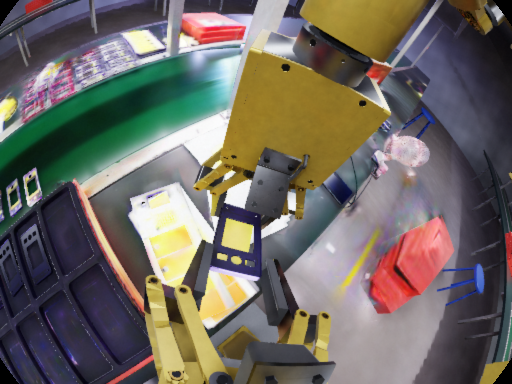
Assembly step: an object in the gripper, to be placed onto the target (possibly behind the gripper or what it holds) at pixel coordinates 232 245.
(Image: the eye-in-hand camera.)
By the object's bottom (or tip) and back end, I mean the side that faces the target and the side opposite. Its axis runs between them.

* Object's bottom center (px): (237, 238)
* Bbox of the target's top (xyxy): [208, 213, 254, 278]
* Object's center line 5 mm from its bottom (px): (238, 235)
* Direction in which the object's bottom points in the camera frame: [-0.34, 0.80, 0.50]
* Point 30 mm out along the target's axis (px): (236, 239)
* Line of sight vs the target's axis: 16°
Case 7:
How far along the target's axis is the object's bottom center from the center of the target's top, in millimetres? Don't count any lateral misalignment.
Can't tell exactly at this size: about 35 to 64 mm. A closer look would settle it.
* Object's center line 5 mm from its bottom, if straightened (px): (238, 237)
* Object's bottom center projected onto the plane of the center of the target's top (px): (231, 246)
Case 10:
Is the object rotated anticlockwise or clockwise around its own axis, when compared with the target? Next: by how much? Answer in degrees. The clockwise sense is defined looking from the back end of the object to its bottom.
1° clockwise
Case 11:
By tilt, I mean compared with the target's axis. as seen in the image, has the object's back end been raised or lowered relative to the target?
it's been raised.
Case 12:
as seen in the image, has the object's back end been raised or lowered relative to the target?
it's been raised.
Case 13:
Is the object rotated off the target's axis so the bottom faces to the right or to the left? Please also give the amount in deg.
6° left
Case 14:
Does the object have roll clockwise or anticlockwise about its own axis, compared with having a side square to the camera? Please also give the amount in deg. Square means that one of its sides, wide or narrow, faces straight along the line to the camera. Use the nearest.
11° anticlockwise
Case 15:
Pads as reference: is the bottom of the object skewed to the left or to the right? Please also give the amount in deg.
Hard to tell from this view: somewhere between 34° left and 7° right. I'd look again from closer, or from another side.
